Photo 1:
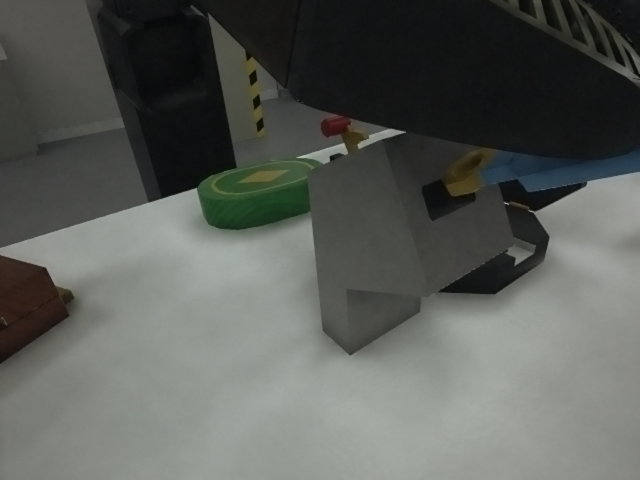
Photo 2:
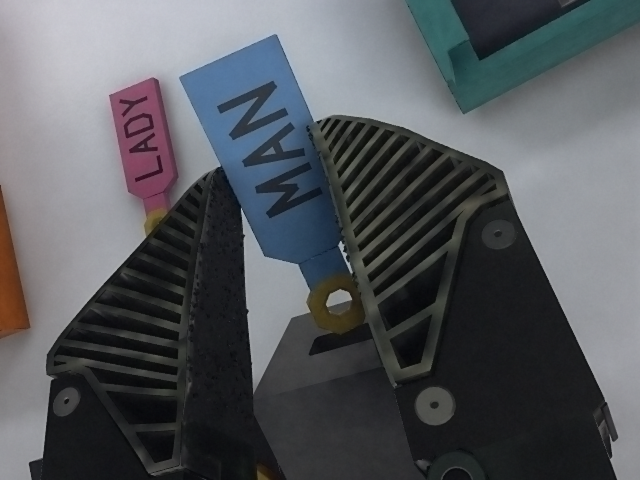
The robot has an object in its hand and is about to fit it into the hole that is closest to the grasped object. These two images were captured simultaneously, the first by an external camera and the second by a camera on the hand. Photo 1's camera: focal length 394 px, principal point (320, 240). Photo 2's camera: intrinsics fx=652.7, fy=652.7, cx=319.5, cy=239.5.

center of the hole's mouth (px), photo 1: (450, 194)
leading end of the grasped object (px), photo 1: (449, 177)
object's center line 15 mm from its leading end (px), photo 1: (501, 163)
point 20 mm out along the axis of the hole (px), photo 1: (518, 181)
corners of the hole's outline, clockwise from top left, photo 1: (420, 187), (467, 168), (476, 200), (430, 222)
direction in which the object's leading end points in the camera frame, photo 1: [-0.49, 0.07, 0.87]
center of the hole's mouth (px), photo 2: (347, 336)
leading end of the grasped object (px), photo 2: (350, 326)
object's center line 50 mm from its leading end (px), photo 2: (261, 131)
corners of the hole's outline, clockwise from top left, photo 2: (315, 337), (386, 317), (382, 336), (307, 356)
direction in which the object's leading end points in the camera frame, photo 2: [0.39, 0.88, 0.28]
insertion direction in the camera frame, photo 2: [0.38, 0.89, 0.26]
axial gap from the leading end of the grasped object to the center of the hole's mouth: 5 mm
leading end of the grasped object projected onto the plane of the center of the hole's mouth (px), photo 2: (357, 343)
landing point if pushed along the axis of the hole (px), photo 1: (436, 180)

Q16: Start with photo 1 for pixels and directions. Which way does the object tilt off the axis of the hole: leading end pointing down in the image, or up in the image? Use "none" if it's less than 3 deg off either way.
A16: none

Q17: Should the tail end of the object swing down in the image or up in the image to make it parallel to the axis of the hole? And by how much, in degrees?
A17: down, 1 deg

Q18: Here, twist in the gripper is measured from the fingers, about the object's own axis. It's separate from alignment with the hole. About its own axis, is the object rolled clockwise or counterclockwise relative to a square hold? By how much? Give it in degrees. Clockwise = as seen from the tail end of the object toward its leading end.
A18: counterclockwise, 16 deg

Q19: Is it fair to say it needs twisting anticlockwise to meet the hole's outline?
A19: No

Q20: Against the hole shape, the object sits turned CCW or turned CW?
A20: CCW

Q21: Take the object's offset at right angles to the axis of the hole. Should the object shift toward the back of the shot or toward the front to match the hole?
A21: Toward the back

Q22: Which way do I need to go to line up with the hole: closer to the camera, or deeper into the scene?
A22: Deeper into the scene.

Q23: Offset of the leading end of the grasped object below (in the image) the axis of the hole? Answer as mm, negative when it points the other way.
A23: -4

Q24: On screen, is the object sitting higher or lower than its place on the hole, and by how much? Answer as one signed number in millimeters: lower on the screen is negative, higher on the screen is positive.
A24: +4 mm

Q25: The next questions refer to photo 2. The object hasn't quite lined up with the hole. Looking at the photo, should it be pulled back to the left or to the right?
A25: It should be pulled back to the left.

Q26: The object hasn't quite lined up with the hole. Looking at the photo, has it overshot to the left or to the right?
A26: It has overshot to the right.
